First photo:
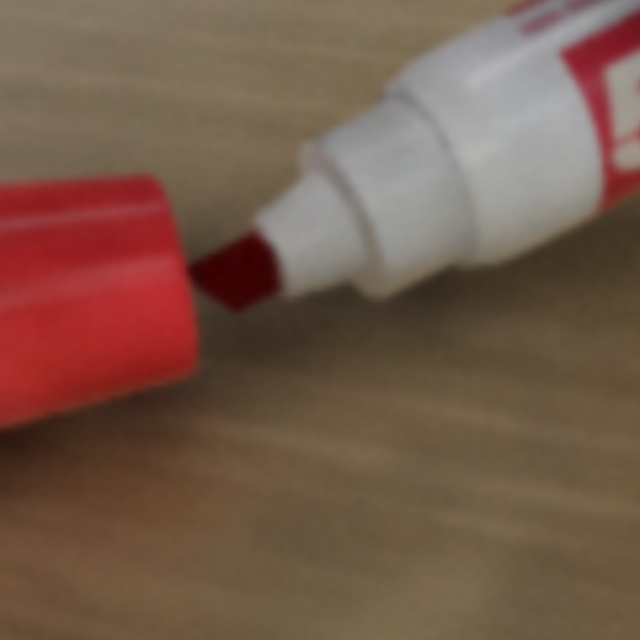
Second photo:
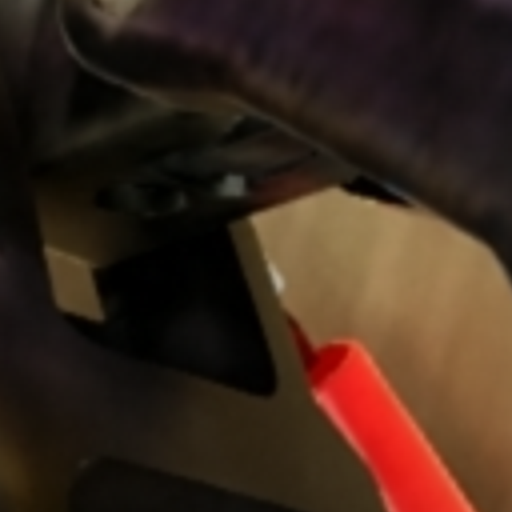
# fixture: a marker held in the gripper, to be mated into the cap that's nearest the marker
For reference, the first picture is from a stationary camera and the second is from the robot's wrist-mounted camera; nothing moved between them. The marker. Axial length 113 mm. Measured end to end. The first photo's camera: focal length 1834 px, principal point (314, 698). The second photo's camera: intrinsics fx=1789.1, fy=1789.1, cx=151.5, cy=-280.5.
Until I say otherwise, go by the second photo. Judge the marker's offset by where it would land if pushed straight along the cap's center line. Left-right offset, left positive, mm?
-3.1 mm
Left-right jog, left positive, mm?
3.1 mm
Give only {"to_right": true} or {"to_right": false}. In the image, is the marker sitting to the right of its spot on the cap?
{"to_right": true}
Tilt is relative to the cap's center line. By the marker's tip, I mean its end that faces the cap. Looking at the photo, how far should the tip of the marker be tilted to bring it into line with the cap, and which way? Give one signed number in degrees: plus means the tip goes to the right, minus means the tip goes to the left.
-13.8°
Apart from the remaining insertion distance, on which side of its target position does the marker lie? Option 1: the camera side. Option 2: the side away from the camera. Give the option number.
1
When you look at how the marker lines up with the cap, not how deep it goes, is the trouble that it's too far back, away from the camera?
No
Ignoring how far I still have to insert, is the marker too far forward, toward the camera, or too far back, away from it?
It's too far forward.
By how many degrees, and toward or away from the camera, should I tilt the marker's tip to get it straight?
8.1 degrees, toward the camera.
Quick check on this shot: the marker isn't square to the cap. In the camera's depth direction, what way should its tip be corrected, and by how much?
Toward the camera, 8.1°
